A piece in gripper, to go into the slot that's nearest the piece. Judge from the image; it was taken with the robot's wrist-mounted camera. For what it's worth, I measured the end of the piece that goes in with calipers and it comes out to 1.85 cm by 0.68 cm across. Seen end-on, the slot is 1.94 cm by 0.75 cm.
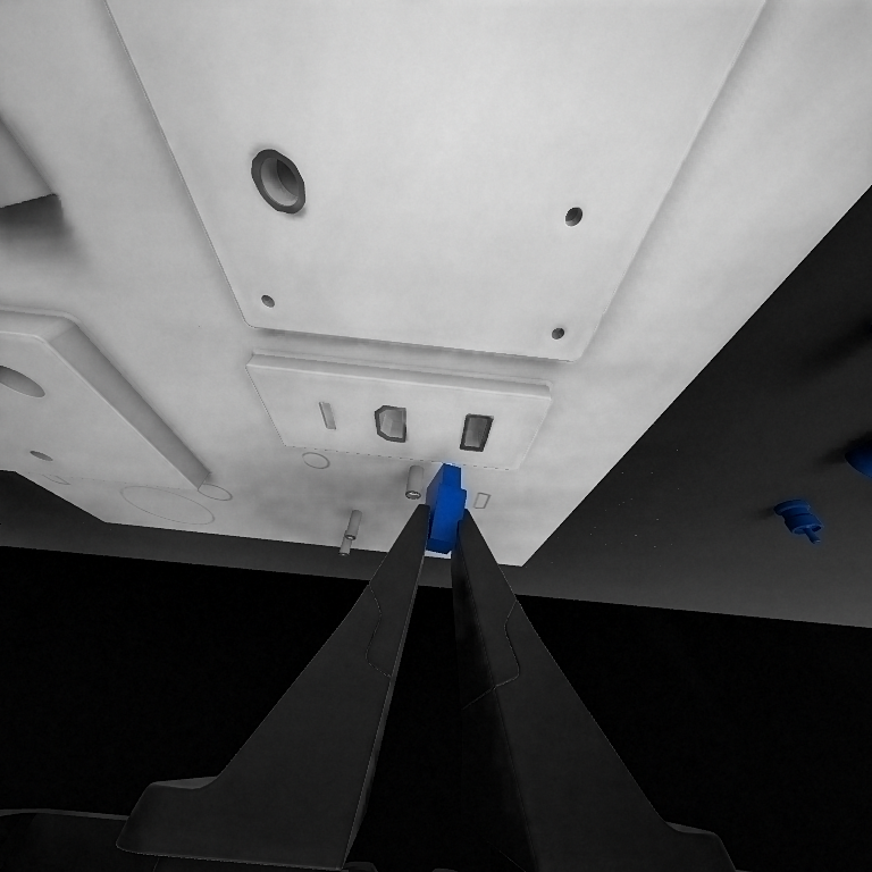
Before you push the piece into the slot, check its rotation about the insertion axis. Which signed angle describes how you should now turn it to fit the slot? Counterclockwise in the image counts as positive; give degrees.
+16°
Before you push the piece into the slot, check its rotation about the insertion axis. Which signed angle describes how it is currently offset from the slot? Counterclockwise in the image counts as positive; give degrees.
-16°
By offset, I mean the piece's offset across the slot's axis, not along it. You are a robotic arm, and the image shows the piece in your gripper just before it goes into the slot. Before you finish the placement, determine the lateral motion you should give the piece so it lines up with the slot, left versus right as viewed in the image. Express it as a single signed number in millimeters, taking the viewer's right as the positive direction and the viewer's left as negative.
+12 mm
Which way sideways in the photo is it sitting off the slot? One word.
left
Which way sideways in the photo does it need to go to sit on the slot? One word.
right
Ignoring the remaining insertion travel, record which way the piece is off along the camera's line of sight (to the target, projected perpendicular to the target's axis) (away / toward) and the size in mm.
Toward, 3 mm
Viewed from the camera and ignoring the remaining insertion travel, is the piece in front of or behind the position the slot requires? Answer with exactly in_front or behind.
in_front
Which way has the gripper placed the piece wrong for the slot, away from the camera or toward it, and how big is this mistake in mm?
Toward the camera, 3 mm.
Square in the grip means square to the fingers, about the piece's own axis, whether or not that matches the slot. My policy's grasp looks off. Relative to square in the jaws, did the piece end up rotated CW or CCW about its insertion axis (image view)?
CW
